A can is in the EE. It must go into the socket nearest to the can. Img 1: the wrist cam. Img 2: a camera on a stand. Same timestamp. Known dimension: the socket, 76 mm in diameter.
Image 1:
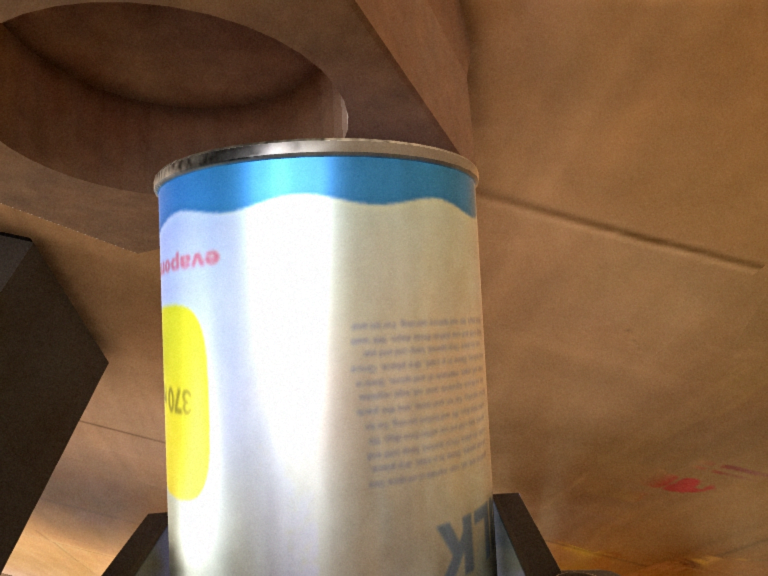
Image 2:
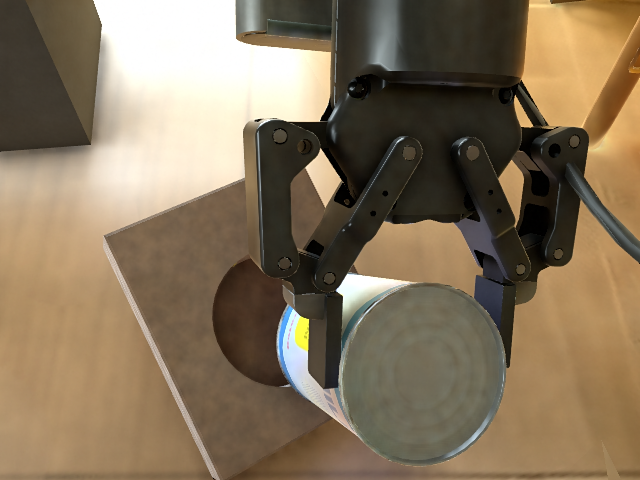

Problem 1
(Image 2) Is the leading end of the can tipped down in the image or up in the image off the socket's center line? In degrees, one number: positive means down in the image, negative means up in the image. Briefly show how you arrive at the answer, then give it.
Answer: Leading end at (342, 340)
50 mm back along its center line: (378, 354)
If it were straight, that would be at (377, 332)
The difference has a component of 21.6 px down in the image
At about 2.14 px/mm, that's 21.6 / 2.14 = 10.1 mm
Its rear end leans asin(10.1 / 50) = 12° that way, so its leading end points up in the image
Final answer: -12
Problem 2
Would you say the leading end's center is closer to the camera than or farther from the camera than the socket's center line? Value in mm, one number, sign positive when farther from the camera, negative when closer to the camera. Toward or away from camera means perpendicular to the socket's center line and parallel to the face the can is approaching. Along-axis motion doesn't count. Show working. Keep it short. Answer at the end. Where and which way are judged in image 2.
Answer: Image 2: leading end at (342, 340), socket at (282, 315)
Image 1: leading end at (320, 183), socket at (170, 125)
Let g be the gap along the axis, d the offset away from image 2's camera, and s the offset downward in image 2
s ≈ 22.4 mm
In image 2 it looks 24.6 mm out along the axis: 0.27 g + 0.96 d - 0.11 s = 24.6
In image 1 it looks 9.5 mm out along the axis: 0.87 g - 0.25 d + 0.41 s = 9.5
Solving: g = 7.8 mm, d = 26.0 mm
Final answer: 26.0
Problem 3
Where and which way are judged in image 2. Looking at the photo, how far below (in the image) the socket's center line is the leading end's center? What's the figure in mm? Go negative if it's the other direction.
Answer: 22.4
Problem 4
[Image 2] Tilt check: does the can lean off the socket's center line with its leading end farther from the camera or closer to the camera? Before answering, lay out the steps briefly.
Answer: Leading end at (342, 340)
50 mm back along its center line: (378, 354)
If it were straight, that would be at (377, 332)
The difference has a component of 5.2 px closer to the camera
At about 1.95 px/mm, that's 5.2 / 1.95 = 2.7 mm
Its rear end leans asin(2.7 / 50) = 3° that way, so its leading end points farther from the camera
Final answer: farther
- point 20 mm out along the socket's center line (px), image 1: (167, 212)
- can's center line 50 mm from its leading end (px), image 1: (329, 396)
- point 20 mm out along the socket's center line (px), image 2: (292, 311)
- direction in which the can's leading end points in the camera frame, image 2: [-0.31, 0.00, 0.95]
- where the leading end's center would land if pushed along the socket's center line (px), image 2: (337, 341)
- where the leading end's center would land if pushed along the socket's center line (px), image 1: (319, 152)
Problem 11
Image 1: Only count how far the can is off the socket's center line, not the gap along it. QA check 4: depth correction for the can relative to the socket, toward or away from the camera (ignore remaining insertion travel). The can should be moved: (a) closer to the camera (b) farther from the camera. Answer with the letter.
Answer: a
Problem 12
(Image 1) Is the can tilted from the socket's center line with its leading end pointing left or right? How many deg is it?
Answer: left, 2°
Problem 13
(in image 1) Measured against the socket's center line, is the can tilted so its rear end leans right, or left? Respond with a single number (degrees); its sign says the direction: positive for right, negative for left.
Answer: 2
